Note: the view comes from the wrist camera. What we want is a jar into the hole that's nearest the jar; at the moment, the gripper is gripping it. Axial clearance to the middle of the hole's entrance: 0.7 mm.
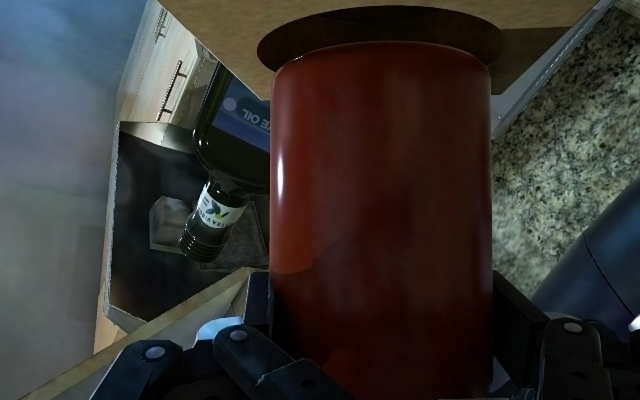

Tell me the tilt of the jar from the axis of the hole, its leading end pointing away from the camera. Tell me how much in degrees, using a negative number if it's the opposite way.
1
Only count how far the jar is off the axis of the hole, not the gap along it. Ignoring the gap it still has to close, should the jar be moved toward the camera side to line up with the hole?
Yes
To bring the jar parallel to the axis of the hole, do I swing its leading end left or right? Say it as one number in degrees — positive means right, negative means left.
0
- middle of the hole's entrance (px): (377, 57)
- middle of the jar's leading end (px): (377, 75)
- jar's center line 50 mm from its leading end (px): (377, 223)
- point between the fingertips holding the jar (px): (370, 287)
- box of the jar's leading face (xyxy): [275, 37, 484, 99]
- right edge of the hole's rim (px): (502, 53)
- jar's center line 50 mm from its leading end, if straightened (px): (377, 223)
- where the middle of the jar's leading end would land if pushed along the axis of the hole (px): (377, 73)
